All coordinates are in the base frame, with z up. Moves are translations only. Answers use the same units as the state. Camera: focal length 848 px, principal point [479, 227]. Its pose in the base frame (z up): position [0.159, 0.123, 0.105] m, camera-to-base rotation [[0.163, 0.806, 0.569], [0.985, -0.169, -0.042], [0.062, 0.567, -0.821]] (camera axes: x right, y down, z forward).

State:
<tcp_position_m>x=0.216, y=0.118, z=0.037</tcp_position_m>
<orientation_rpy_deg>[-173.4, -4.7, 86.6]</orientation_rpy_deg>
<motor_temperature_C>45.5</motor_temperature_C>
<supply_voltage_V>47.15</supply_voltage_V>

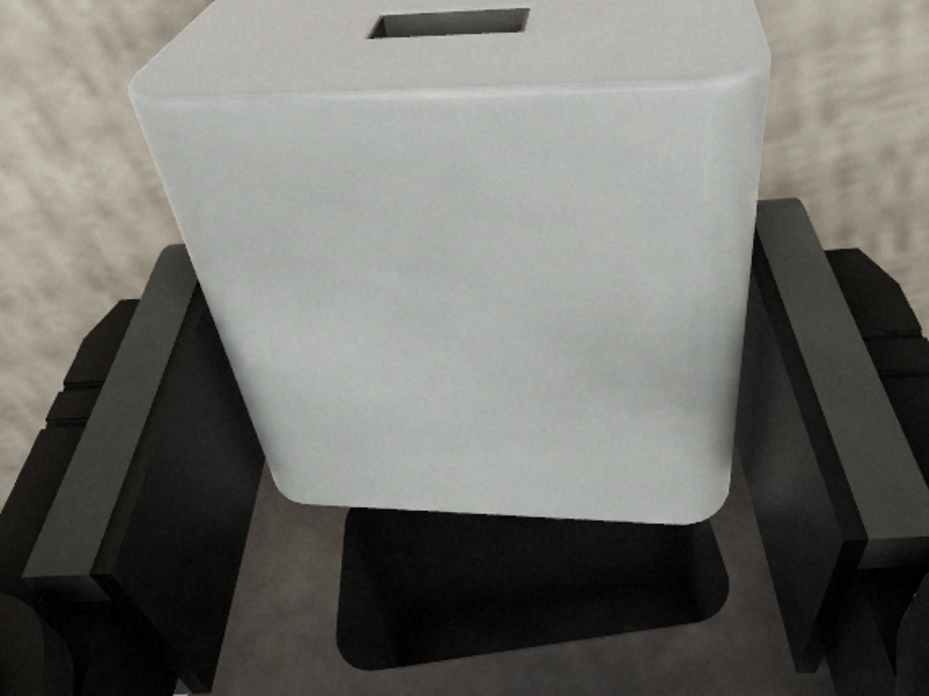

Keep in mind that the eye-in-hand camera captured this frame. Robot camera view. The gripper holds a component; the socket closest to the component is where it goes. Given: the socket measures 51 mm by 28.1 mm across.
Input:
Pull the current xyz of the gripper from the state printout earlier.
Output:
x=0.216, y=0.118, z=0.037

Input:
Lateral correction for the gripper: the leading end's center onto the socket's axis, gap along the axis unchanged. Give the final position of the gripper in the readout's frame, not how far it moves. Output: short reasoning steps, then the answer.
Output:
Now at x=0.216, y=0.118, z=0.037
Move by x=0.000, y=0.000, z=-0.002
x: 0.216 + 0.000 = 0.216
y: 0.118 + 0.000 = 0.118
z: 0.037 - 0.002 = 0.035
Answer: x=0.216, y=0.118, z=0.035

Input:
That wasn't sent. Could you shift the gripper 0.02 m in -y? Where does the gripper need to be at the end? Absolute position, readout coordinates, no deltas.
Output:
x=0.216, y=0.098, z=0.037
